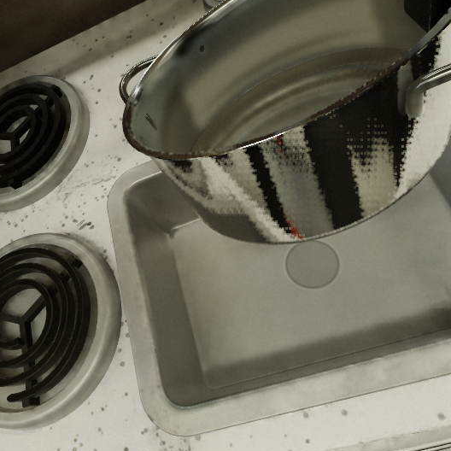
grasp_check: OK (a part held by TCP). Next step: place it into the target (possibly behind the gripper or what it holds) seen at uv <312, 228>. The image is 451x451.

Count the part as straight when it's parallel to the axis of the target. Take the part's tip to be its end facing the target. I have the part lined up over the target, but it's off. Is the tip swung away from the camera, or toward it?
Toward the camera.

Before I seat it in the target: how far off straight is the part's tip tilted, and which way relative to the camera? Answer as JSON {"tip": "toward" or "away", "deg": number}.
{"tip": "toward", "deg": 16}

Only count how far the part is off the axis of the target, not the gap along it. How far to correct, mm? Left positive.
-6.5 mm

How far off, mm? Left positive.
6.5 mm

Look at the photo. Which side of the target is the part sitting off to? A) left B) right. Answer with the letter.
A

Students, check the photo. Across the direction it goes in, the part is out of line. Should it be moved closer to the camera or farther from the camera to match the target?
Closer

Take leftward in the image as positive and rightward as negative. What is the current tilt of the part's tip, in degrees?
-16°

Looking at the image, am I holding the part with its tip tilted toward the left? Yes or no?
No
